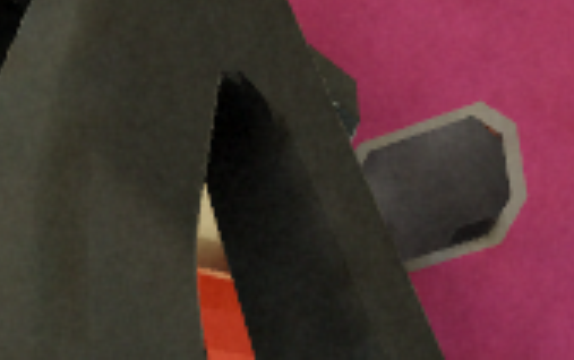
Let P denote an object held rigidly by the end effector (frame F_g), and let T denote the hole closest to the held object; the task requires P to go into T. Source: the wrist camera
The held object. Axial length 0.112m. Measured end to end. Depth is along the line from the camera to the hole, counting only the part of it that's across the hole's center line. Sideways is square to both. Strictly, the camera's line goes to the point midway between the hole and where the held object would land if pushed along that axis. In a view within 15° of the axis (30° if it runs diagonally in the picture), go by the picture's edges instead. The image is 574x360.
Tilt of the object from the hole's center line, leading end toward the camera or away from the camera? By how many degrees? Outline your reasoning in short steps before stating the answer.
If it were straight, the object would be seen about 41° from end-on
It's seen about 46° from end-on
Its back end leans 46 - 41 = 5° away from the camera, so its leading end points toward the camera
So: Toward, 5 deg

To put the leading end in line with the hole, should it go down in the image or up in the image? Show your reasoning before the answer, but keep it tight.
Leading end at x=314, y=134, hole at x=427, y=191
Gap along the axis ≈ 13.3 mm
Pushed straight in, it lands at x=410, y=216
Its miss has a component of 29.7 px down in the image
Scale that way ≈ 14.05 px/mm
Offset = 29.7 / 14.05 = 2.1 mm
So: Up
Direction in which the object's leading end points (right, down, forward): [0.65, 0.54, 0.54]
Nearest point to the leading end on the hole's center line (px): x=332, y=108
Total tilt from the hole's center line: 5 deg
